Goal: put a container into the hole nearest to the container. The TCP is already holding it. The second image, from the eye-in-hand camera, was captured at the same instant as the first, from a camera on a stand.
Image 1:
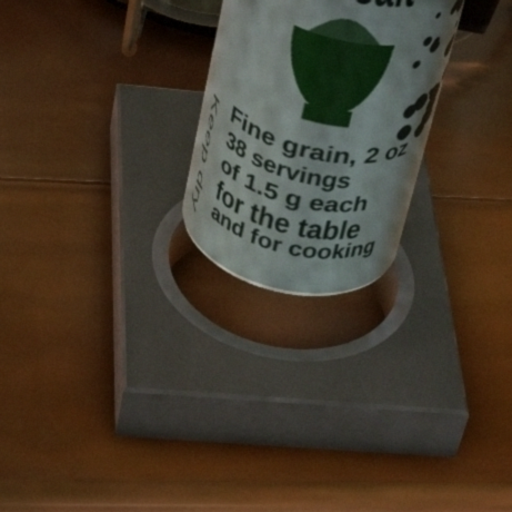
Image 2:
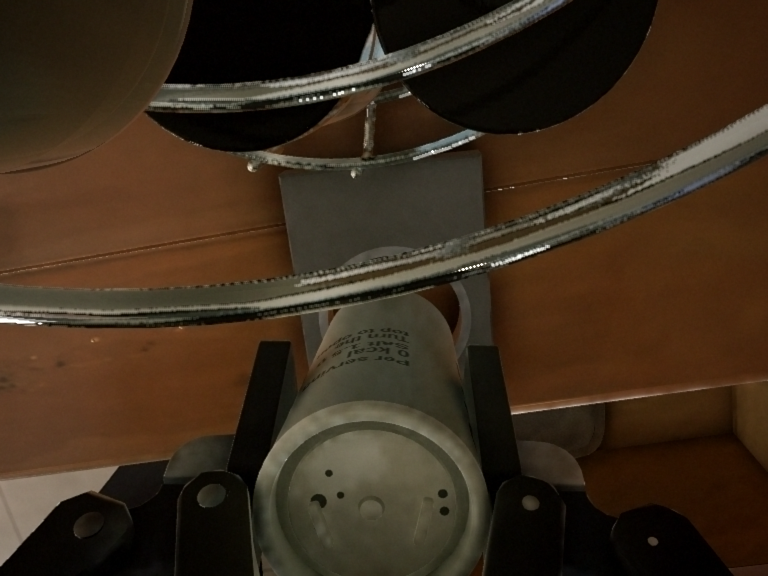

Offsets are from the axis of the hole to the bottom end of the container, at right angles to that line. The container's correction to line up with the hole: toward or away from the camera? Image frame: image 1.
Away
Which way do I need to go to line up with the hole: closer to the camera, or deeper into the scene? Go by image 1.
Deeper into the scene.
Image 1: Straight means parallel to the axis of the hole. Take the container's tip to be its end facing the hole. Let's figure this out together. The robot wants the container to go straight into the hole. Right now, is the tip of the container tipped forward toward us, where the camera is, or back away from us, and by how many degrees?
Forward toward us, 6 degrees.
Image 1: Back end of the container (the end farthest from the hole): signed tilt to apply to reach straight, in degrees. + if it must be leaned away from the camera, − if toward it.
-6°
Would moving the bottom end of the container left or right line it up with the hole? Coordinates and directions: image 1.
Right
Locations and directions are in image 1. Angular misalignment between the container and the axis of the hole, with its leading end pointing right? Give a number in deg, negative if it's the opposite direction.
0
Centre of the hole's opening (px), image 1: (284, 266)
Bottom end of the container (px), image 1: (289, 230)
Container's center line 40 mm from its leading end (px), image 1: (332, 51)
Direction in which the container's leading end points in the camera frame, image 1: [-0.23, 0.77, 0.60]
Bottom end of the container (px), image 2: (389, 349)
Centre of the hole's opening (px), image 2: (394, 320)
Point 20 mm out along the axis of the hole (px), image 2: (391, 343)
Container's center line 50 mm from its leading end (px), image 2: (383, 412)
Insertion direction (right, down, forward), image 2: [0.05, -0.30, 0.95]
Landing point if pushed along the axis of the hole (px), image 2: (391, 333)
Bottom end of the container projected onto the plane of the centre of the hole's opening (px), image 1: (277, 282)
